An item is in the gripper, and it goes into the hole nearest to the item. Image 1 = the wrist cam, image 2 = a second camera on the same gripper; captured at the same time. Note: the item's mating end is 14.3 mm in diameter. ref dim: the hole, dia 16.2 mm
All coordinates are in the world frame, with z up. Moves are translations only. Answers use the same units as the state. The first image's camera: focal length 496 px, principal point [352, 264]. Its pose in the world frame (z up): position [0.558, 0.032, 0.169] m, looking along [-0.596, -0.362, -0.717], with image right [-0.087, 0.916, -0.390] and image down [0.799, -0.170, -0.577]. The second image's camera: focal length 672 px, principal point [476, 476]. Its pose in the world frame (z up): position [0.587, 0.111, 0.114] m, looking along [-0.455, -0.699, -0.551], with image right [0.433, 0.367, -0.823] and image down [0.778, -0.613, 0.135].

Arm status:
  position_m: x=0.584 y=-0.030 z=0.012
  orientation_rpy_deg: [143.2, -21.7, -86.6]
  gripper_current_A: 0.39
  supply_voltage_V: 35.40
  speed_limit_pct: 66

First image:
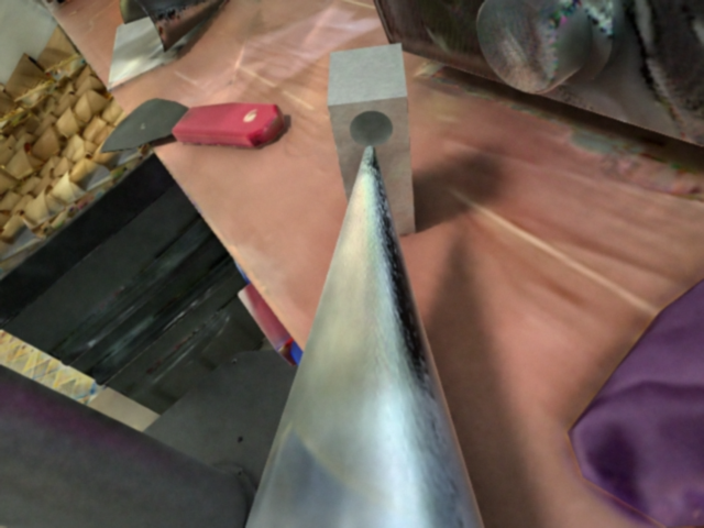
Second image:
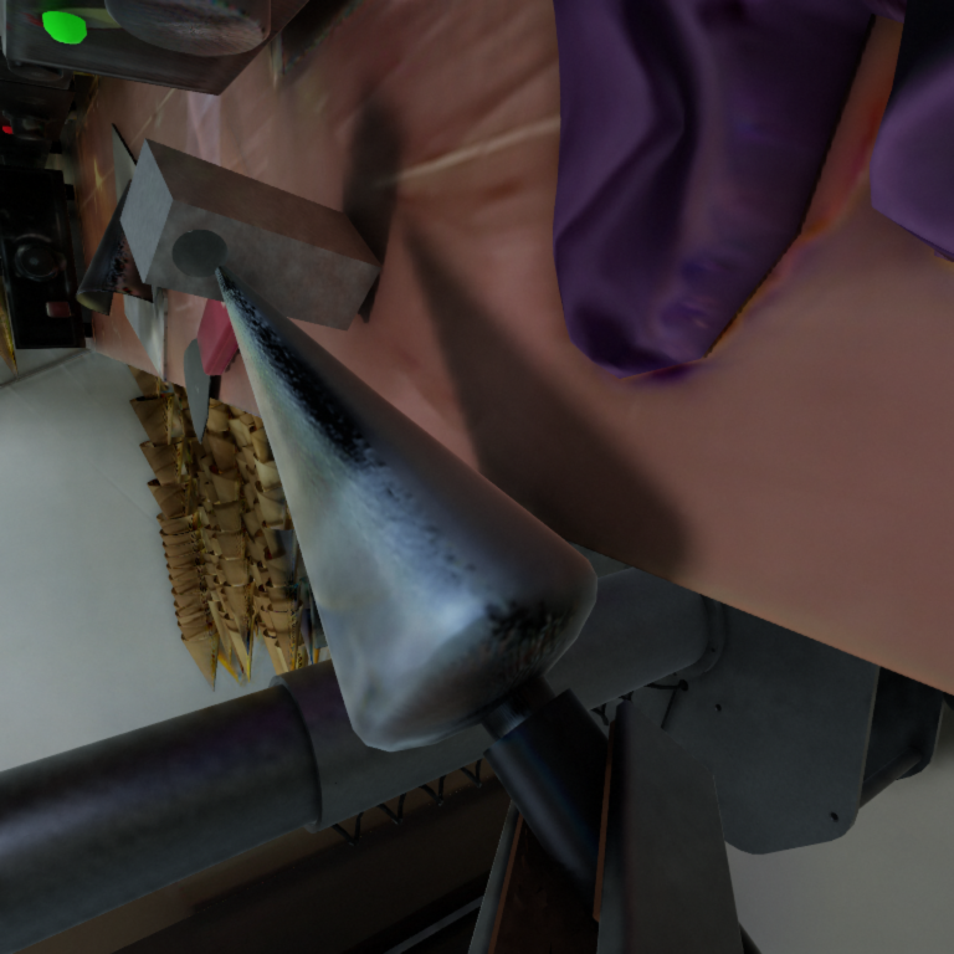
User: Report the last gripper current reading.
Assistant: 0.39 A

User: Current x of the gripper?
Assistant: 0.584 m
